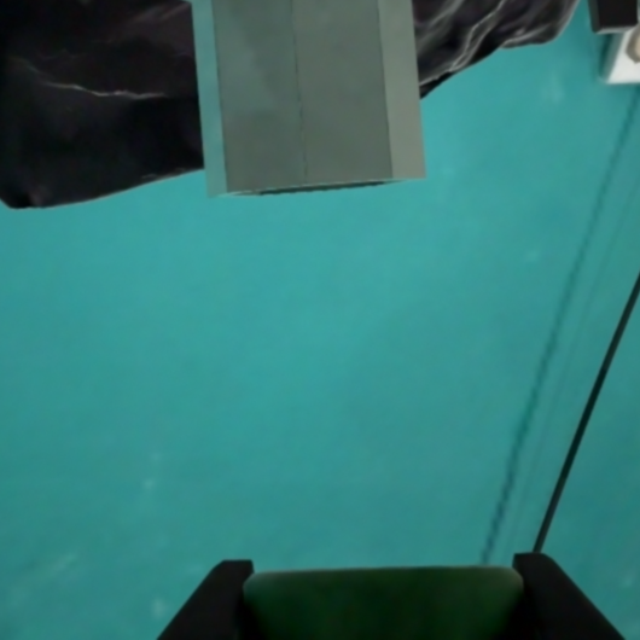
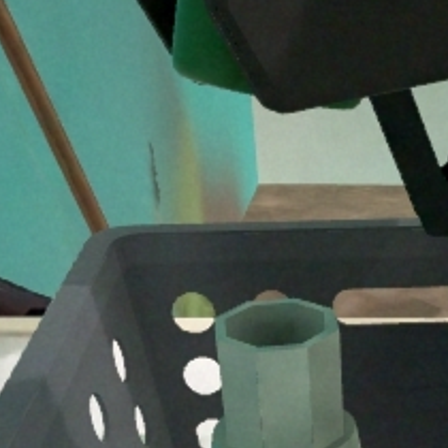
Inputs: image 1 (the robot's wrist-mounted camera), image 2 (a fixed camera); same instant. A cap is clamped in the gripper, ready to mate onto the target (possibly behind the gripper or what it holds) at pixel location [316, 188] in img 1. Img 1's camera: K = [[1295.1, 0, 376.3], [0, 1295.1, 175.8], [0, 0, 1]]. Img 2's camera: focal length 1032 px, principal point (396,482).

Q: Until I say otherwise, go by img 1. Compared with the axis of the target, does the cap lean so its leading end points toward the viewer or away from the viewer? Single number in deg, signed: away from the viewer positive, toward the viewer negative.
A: 15
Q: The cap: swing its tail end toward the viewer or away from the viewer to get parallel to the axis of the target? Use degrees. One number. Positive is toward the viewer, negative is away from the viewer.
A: -15
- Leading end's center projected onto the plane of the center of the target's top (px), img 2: (284,331)
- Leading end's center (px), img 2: (266,93)
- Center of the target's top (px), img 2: (276,323)
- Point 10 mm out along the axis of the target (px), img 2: (270,254)
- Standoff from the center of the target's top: 31.2 mm
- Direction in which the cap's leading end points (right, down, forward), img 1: [-0.02, -0.95, 0.30]
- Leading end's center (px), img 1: (382,568)
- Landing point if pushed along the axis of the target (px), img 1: (350,185)
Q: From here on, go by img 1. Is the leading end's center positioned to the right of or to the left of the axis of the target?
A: Right
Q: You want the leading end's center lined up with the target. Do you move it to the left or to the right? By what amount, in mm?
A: Left, 2.8 mm
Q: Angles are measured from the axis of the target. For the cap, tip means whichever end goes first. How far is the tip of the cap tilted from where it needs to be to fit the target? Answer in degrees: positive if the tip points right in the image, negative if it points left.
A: +4°
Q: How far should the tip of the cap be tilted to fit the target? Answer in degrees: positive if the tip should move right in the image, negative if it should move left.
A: -4°
